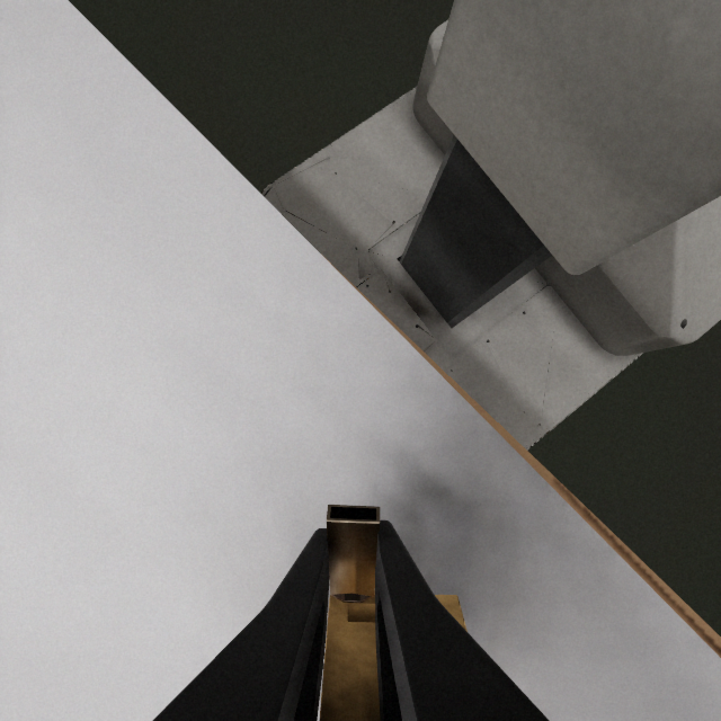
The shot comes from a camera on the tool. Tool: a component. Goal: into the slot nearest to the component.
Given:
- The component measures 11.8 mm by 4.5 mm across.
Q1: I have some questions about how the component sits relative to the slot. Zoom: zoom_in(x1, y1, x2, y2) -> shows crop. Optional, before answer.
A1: zoom_in(230, 410, 480, 660)
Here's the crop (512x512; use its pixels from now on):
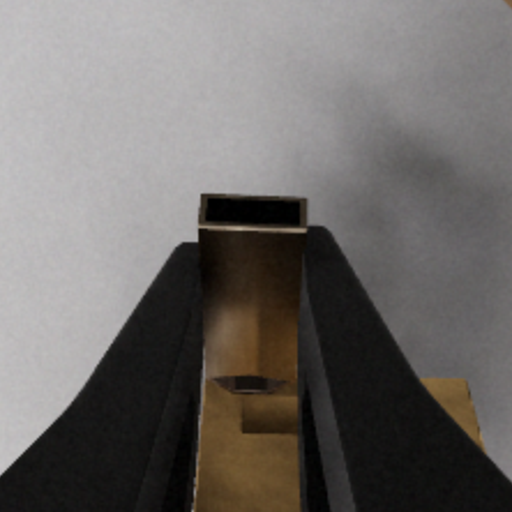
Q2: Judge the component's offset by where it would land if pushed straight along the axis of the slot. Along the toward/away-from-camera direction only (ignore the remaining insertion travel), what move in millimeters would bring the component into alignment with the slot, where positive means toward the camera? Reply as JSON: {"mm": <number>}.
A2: {"mm": 3}
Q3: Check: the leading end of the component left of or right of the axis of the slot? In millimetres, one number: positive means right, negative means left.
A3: -6
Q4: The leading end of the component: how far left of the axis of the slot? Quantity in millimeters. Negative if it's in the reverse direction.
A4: 6
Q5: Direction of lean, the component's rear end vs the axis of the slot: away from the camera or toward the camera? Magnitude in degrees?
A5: toward, 19°
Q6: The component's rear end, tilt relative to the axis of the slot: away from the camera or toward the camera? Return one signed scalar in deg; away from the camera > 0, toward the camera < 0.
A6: -19
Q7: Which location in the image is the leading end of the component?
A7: [251, 378]
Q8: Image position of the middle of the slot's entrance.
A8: [291, 414]
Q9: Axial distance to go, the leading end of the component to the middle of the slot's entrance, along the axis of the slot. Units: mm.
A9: 2 mm
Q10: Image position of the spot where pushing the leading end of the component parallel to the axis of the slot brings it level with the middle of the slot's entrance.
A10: [250, 392]
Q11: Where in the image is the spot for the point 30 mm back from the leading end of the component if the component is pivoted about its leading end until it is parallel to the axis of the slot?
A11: [256, 184]
